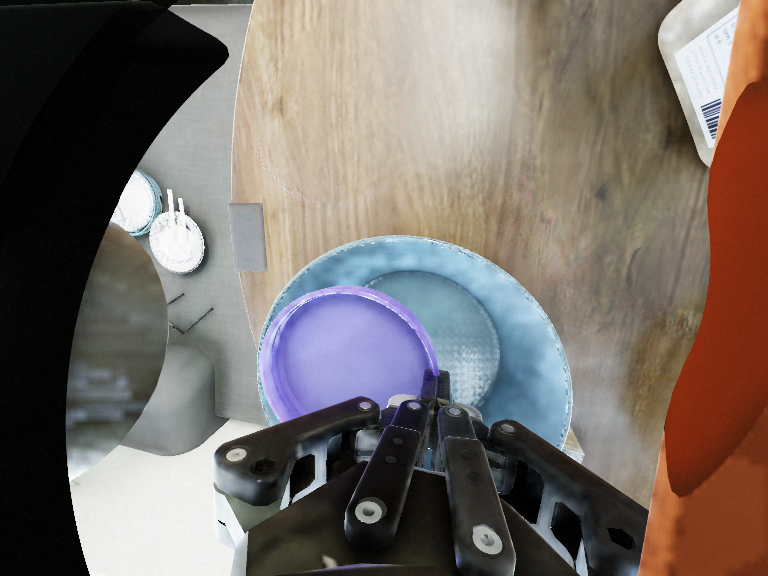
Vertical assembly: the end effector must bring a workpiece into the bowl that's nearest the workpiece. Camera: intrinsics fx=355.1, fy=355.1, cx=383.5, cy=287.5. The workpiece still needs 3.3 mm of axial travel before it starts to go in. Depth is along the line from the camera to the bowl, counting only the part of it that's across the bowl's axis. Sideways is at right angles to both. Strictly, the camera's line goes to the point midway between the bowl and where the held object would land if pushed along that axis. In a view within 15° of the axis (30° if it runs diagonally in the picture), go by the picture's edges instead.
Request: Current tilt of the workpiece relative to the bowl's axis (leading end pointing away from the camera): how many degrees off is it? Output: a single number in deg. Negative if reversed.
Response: 0
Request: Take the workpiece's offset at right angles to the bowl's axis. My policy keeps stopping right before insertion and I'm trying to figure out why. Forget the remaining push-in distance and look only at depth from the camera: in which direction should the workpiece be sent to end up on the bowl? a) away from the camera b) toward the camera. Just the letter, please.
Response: a
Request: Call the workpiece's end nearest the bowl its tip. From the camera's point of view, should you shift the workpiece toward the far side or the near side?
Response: The far side
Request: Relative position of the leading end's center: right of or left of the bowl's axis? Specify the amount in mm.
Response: 29.4 mm left
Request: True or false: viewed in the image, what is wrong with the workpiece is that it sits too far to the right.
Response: False
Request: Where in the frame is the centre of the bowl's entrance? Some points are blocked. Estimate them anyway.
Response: (399, 396)
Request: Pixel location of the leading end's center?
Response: (353, 367)
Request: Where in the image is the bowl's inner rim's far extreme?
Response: (343, 504)
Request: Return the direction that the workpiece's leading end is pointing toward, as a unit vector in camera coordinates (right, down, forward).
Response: [0.21, -0.21, 0.96]
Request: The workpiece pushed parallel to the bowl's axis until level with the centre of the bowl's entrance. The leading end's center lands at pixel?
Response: (355, 364)
